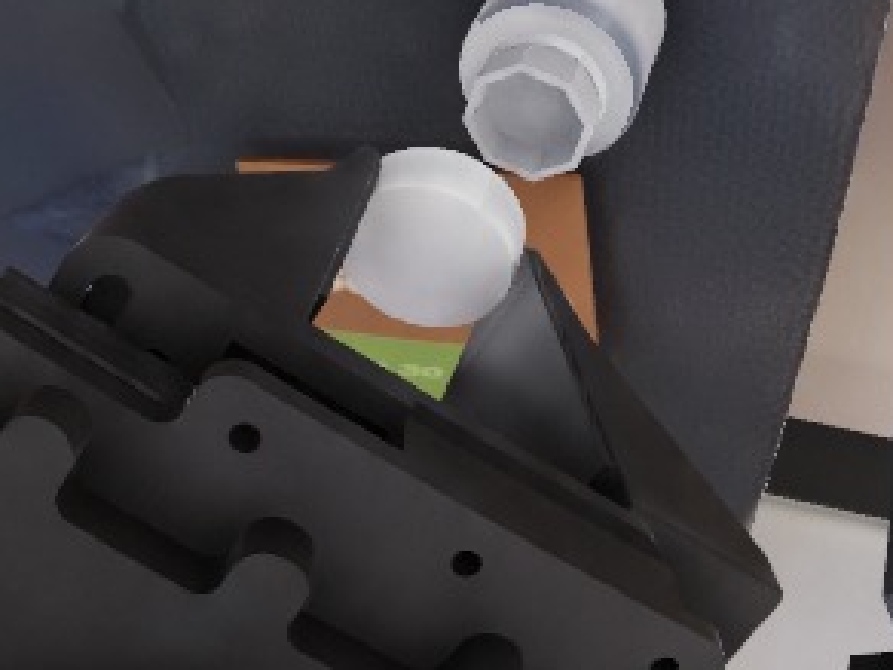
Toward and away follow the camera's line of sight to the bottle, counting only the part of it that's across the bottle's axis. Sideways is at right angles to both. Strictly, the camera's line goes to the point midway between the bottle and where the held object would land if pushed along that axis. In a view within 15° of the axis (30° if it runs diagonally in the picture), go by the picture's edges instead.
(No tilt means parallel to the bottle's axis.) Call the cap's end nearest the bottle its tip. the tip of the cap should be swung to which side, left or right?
right
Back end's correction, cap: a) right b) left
b
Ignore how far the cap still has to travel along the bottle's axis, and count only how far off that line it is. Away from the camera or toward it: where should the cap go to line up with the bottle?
Toward it
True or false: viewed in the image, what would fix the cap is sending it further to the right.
True
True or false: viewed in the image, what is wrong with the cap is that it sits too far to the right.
False
